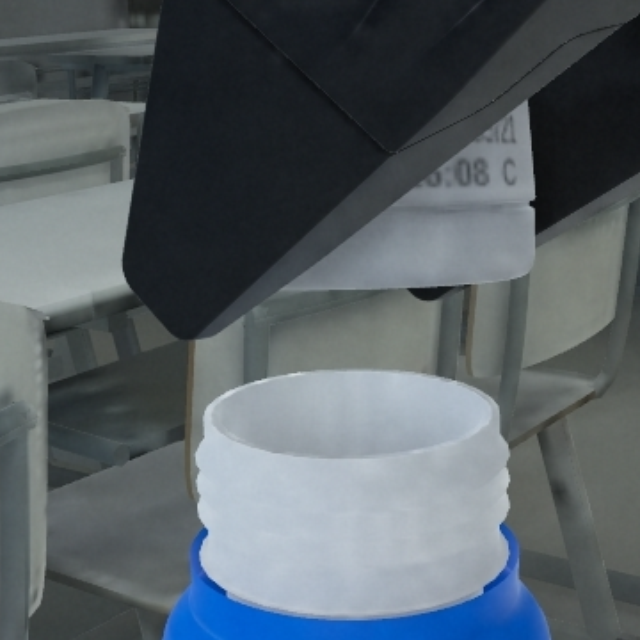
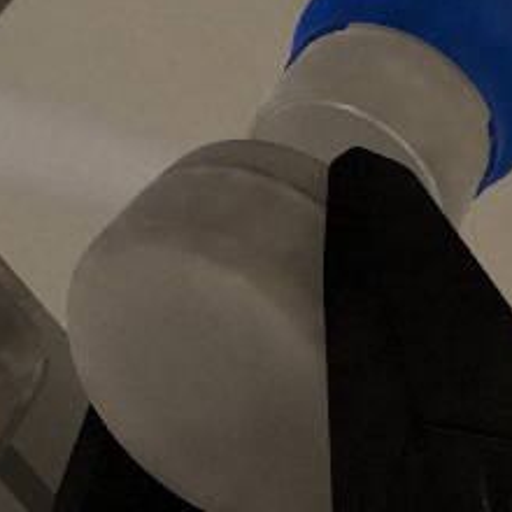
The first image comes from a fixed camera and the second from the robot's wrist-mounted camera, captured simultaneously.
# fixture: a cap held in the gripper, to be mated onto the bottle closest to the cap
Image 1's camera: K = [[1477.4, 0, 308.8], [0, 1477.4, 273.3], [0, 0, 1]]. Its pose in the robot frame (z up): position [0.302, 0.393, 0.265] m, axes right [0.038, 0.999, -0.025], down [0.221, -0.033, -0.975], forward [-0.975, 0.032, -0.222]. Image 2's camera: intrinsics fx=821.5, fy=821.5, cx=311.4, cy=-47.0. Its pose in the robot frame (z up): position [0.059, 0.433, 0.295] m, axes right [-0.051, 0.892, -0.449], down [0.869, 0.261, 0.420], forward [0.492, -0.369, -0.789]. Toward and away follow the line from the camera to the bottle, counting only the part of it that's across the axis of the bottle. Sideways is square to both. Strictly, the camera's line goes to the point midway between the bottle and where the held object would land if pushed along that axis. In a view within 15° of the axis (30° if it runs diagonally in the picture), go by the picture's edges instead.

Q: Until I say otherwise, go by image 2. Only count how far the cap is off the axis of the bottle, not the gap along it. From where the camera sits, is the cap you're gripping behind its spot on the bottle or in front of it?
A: Behind
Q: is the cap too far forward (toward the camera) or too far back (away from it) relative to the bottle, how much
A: too far back, 2.6 mm
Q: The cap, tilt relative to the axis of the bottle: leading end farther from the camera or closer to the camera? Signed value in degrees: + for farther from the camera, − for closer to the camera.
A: 9
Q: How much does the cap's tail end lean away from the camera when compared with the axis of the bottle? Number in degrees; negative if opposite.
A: -9
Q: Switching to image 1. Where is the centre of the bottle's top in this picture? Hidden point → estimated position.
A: [351, 410]
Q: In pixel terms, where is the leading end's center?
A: [340, 277]
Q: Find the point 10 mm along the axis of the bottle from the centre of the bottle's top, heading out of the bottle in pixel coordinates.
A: [349, 323]
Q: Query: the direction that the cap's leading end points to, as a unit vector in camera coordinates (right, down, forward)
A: [0.02, 1.00, 0.06]
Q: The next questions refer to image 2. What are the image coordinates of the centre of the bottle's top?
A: [341, 187]
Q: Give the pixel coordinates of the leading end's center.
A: [282, 275]
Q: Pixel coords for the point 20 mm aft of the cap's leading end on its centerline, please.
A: [200, 386]
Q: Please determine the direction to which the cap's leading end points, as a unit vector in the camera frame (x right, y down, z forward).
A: [0.42, -0.28, 0.86]
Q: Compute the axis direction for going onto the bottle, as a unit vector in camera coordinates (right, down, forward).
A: [0.45, -0.42, 0.79]
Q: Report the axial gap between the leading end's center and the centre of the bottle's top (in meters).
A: 0.0157 m
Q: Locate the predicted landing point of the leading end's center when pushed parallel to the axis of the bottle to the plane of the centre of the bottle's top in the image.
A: [333, 197]
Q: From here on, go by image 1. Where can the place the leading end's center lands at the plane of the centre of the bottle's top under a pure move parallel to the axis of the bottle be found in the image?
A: [343, 418]
